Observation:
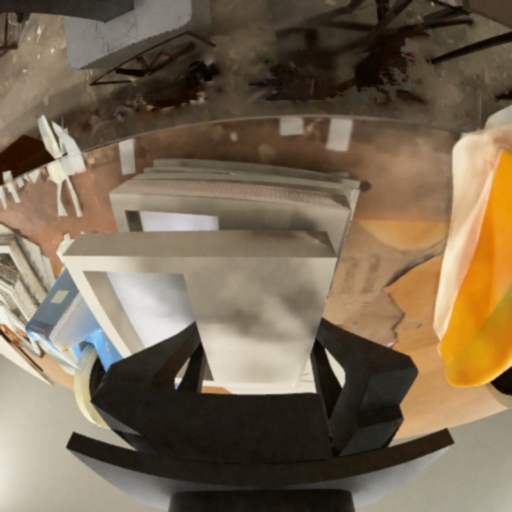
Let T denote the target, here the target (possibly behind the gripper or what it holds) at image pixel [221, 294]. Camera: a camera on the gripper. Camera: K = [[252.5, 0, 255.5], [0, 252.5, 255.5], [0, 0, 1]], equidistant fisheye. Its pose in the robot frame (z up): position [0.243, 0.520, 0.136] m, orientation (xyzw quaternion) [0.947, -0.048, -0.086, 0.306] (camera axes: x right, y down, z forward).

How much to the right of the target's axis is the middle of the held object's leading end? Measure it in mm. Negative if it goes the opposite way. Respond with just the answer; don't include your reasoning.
-4.7

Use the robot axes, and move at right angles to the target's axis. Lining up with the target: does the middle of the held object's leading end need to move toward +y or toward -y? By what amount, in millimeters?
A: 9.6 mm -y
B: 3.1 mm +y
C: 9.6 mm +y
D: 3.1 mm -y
C

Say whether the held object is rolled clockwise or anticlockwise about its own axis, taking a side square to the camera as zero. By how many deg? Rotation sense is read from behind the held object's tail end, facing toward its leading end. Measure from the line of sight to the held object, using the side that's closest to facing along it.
15° anticlockwise

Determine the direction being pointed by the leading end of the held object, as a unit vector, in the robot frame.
[-0.12, 0.04, -0.99]

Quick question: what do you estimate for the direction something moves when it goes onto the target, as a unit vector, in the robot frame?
[0.00, 0.00, -1.00]

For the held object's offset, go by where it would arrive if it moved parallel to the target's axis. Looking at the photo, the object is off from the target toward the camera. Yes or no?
No

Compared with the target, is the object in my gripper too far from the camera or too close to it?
It's too far from the camera.

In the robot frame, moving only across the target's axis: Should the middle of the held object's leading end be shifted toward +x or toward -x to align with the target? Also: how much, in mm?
10.2 mm +x

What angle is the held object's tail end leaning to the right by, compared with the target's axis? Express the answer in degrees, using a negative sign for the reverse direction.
7

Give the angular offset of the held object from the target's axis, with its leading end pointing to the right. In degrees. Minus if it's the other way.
-7

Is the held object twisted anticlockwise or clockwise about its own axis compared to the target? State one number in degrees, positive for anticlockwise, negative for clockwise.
2

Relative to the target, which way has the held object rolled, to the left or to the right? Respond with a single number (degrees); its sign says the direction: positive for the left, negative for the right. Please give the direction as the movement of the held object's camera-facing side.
2
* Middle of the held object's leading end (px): (205, 317)
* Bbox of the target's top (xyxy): [107, 192, 353, 359]
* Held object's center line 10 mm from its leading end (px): (202, 330)
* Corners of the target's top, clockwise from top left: (107, 192), (353, 211), (306, 359), (154, 335)
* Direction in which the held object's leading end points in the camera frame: [0.01, -0.61, 0.79]
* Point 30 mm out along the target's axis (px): (208, 336)
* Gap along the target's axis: 9.6 mm
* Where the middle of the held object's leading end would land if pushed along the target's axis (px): (209, 305)
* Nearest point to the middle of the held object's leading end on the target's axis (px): (217, 306)
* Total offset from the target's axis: 14.0 mm
